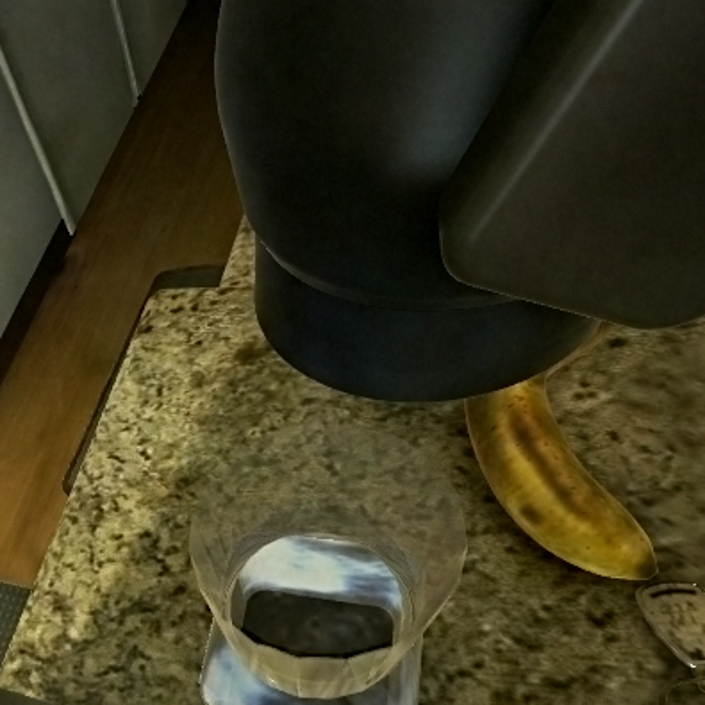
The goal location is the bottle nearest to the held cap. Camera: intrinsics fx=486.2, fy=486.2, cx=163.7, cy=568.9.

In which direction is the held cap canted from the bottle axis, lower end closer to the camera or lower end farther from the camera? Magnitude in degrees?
0 degrees
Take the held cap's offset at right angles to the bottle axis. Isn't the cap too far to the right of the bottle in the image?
Yes
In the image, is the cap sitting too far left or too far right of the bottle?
Right
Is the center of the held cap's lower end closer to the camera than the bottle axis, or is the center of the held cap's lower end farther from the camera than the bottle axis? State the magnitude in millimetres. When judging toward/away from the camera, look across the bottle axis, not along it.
33.3 mm farther
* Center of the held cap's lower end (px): (418, 274)
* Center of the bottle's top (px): (317, 525)
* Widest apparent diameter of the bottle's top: 274 px
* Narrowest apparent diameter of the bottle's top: 232 px
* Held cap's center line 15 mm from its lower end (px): (448, 158)
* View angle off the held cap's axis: 52 degrees
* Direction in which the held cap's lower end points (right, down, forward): [0.23, 0.38, 0.90]
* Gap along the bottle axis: 18.7 mm
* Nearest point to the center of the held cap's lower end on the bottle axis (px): (321, 458)
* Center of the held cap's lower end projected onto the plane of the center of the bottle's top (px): (396, 370)
